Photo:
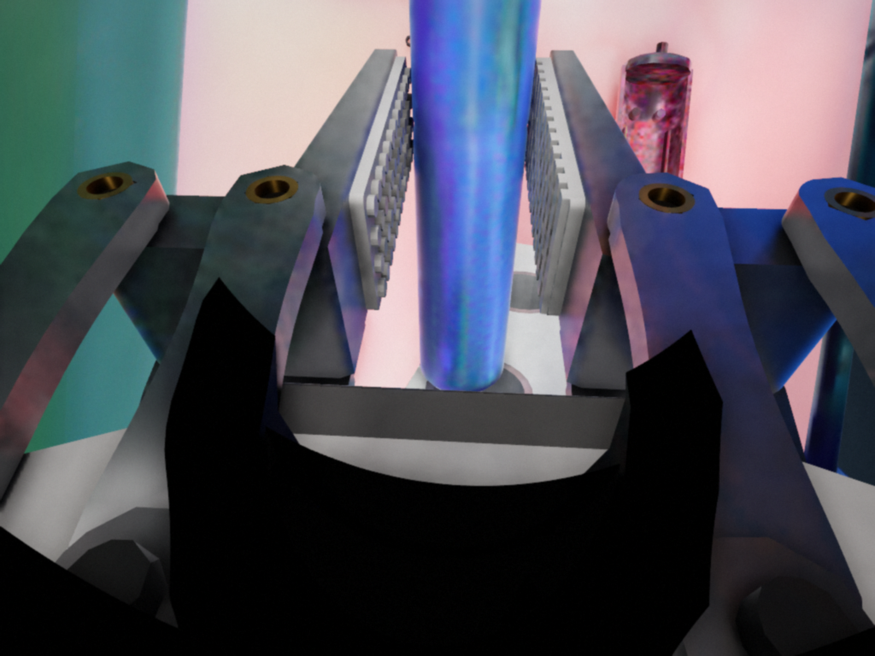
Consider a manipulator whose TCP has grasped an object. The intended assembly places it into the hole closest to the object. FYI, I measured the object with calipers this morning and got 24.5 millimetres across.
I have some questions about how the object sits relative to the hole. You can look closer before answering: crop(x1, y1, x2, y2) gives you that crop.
crop(220, 0, 750, 530)
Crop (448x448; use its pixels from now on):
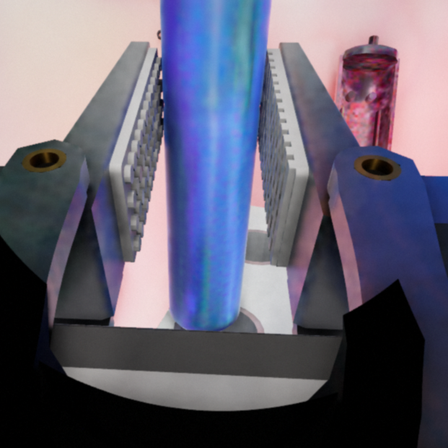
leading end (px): (204, 312)
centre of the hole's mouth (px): (218, 330)
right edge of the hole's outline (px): (257, 333)
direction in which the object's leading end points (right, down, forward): [0.00, 0.79, 0.61]
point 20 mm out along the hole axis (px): (222, 283)
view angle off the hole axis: 48°
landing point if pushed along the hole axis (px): (203, 317)
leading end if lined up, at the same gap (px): (219, 325)
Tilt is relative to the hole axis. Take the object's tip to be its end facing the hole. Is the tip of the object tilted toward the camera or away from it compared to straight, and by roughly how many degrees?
Away from the camera, 2°
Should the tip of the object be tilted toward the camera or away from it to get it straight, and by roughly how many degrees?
Toward the camera, 2°
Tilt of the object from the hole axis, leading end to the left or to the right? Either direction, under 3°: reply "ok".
ok
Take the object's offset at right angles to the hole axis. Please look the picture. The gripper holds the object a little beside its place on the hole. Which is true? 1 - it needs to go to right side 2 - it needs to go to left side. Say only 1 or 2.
1
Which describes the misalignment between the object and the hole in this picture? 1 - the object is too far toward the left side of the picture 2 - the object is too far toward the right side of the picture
1
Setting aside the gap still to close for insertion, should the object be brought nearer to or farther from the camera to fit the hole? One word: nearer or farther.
nearer
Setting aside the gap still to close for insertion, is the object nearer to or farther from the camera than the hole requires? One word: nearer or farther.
farther
